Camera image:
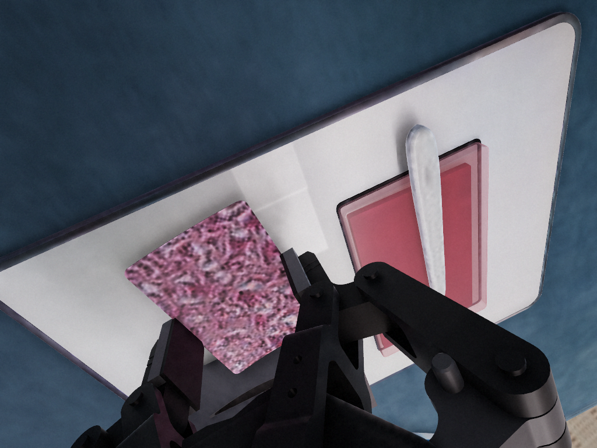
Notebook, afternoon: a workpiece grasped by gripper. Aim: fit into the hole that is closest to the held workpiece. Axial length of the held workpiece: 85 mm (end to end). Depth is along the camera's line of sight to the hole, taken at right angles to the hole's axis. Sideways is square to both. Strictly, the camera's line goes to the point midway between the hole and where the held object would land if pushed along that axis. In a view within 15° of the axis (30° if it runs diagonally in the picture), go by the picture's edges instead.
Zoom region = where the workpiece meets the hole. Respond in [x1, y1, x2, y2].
[110, 118, 440, 448]
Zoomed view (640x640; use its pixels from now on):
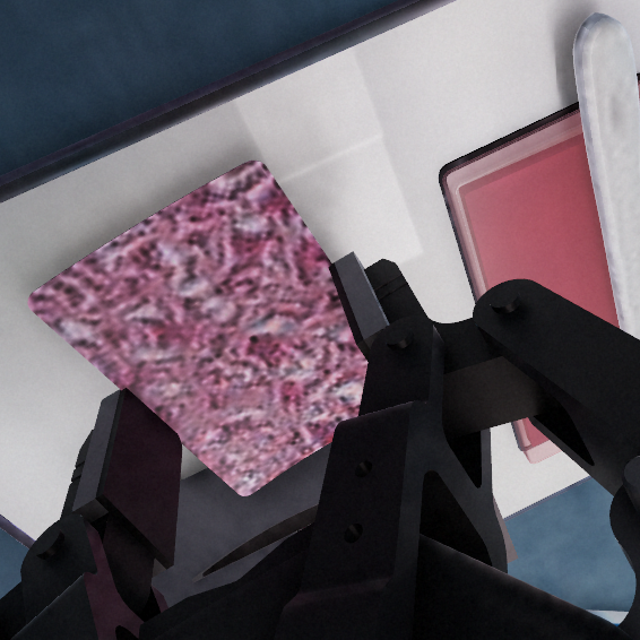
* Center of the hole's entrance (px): [297, 521]
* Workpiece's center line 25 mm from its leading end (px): [286, 393]
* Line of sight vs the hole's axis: 35°
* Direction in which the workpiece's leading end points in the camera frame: [0.43, 0.71, 0.56]
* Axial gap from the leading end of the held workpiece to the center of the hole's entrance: 15.6 mm
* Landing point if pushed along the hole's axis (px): [350, 474]
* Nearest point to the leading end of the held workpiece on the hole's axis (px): [275, 493]
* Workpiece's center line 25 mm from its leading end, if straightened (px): [298, 390]
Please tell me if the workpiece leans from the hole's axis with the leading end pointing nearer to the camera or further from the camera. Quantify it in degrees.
4° nearer
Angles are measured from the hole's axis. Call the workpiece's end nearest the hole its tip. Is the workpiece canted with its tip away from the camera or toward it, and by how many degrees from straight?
Tip toward the camera, 4°
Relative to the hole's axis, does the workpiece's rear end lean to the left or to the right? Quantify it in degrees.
6° left
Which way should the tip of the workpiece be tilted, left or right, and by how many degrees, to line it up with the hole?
Left, 6 degrees
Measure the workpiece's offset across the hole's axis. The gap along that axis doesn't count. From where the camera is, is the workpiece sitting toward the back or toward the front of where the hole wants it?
back
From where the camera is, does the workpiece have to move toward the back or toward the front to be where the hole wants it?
front
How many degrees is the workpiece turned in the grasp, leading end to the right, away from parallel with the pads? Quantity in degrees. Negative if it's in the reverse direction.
0
